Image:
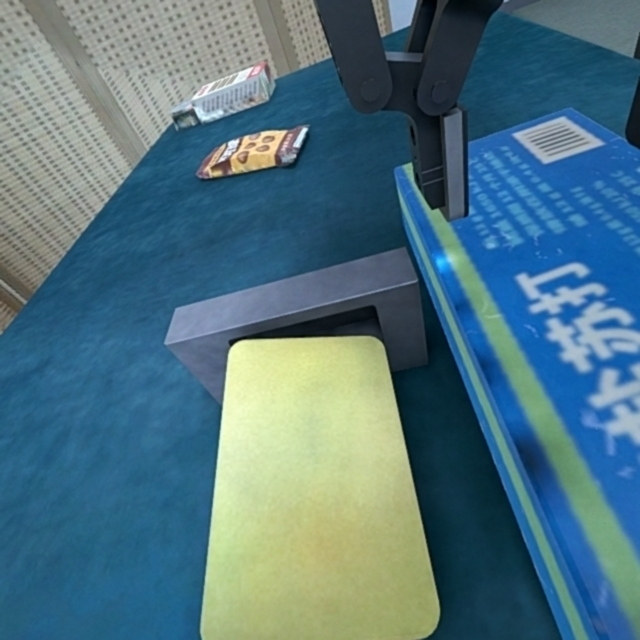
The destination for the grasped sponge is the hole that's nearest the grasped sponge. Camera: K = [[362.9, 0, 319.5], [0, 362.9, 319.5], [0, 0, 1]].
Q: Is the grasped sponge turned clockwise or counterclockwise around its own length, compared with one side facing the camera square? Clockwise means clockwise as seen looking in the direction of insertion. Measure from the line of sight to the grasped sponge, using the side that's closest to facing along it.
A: clockwise
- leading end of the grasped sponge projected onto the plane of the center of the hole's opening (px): (306, 342)
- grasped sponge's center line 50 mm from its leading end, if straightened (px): (310, 446)

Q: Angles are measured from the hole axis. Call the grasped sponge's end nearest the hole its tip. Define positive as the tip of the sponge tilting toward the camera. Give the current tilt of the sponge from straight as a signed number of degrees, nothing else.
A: 7

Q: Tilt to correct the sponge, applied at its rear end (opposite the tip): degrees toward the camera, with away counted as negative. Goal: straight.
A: 7°
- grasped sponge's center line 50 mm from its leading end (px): (312, 451)
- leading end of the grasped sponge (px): (306, 351)
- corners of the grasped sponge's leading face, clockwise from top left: (236, 338), (375, 333), (367, 362), (243, 367)
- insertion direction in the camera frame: [-0.06, -0.71, 0.70]

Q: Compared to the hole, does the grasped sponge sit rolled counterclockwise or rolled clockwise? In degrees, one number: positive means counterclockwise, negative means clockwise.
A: -18

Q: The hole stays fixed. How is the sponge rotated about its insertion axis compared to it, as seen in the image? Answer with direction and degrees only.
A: clockwise 18 degrees
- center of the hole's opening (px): (307, 342)
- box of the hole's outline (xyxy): [226, 303, 385, 374]
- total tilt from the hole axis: 7°
